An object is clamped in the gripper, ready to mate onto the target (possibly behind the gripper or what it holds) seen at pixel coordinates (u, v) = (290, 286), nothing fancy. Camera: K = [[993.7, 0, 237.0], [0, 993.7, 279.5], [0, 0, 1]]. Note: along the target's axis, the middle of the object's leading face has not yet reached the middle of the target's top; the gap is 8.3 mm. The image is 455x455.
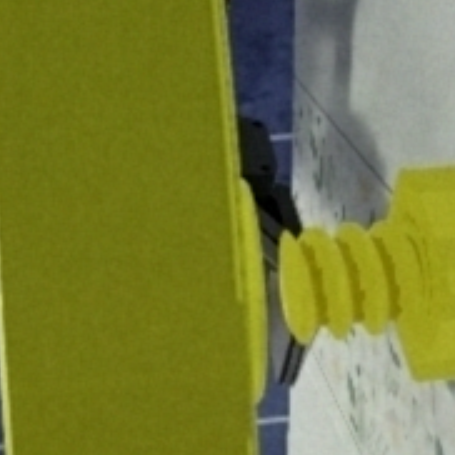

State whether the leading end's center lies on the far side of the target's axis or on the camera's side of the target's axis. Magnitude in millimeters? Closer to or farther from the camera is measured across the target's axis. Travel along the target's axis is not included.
Can't tell exactly from this view: somewhere between 7.0 mm to the camera's side and 3.0 mm to the far side. A closer look or another angle would help.
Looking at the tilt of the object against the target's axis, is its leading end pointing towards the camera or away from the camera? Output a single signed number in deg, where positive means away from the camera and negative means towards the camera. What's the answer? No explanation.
-2
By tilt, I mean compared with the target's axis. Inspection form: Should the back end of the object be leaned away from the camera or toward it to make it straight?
The back end should be leaned 2° toward the camera.
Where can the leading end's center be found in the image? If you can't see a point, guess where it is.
(249, 291)
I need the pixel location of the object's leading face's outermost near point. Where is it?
(265, 289)
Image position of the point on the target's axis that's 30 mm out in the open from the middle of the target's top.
(129, 300)
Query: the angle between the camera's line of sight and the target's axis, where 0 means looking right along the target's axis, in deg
78
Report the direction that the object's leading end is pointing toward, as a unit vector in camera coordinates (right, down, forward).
[0.99, -0.07, 0.12]
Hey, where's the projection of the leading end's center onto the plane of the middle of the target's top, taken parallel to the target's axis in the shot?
(293, 287)
